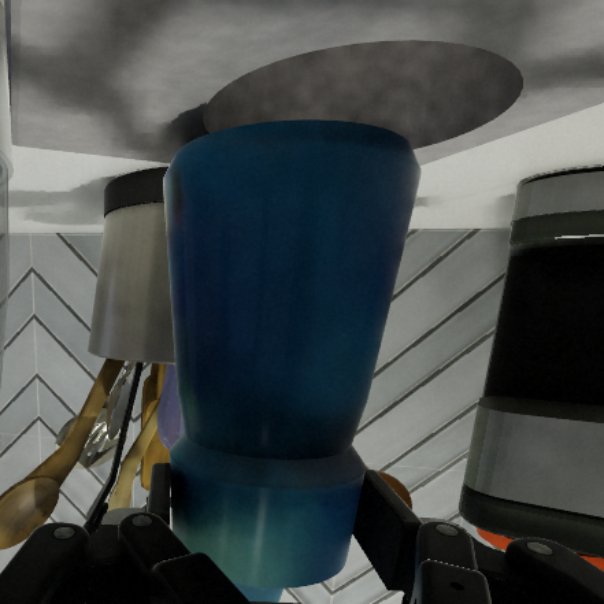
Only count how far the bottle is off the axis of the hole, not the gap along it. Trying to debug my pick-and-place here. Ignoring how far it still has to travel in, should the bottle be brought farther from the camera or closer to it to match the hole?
Closer
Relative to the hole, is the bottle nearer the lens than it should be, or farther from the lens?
Farther
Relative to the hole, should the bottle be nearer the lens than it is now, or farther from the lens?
Nearer
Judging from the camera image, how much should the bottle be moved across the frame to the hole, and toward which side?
14.9 mm toward the right
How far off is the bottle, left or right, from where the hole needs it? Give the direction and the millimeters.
14.9 mm left
